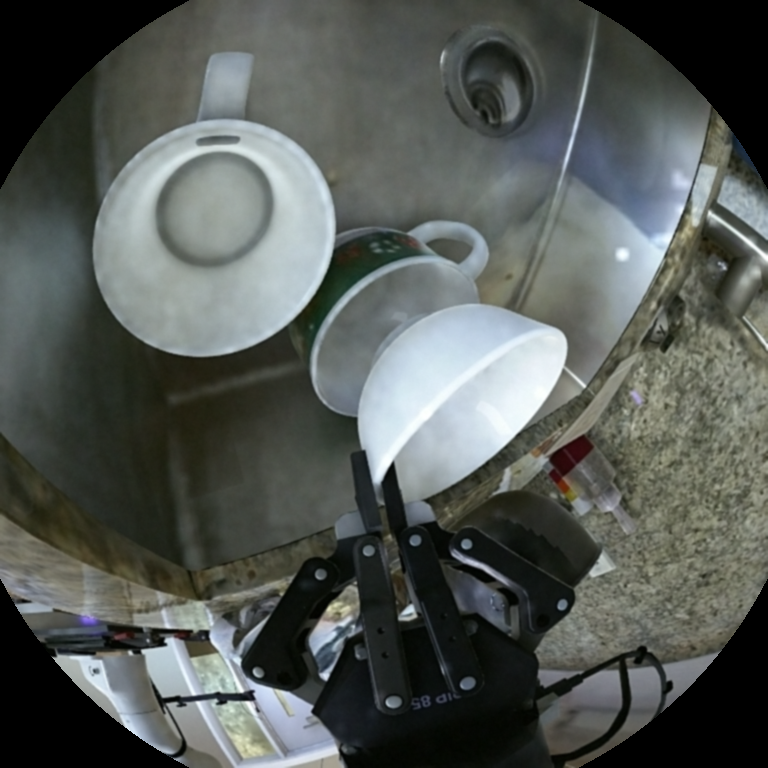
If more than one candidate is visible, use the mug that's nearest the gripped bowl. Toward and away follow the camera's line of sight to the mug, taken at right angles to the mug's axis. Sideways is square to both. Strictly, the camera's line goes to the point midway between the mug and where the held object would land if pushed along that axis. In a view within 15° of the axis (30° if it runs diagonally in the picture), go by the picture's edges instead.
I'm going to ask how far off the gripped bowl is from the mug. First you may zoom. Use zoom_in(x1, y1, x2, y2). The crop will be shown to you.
zoom_in(240, 200, 540, 500)
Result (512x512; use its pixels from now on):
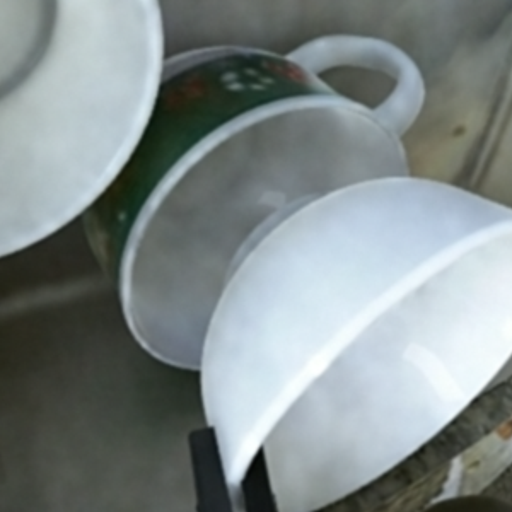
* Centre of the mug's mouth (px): [283, 255]
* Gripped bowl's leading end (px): [298, 265]
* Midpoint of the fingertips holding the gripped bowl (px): [223, 441]
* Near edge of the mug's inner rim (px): [198, 161]
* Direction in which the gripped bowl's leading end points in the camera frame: [-0.49, -0.65, 0.58]
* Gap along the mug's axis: 3 mm
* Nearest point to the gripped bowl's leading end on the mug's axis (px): [288, 261]
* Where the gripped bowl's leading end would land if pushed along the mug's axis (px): [293, 260]
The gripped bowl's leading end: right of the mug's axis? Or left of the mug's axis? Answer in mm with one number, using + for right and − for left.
2
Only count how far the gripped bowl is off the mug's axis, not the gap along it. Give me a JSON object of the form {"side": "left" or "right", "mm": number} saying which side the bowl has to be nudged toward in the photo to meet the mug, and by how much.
{"side": "left", "mm": 2}
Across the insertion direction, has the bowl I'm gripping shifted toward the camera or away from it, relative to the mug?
It has shifted away from the camera.
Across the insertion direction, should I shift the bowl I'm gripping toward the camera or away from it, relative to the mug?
I should shift it toward the camera.
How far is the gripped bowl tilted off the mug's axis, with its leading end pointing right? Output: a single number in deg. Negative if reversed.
-1
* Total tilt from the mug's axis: 1 degree
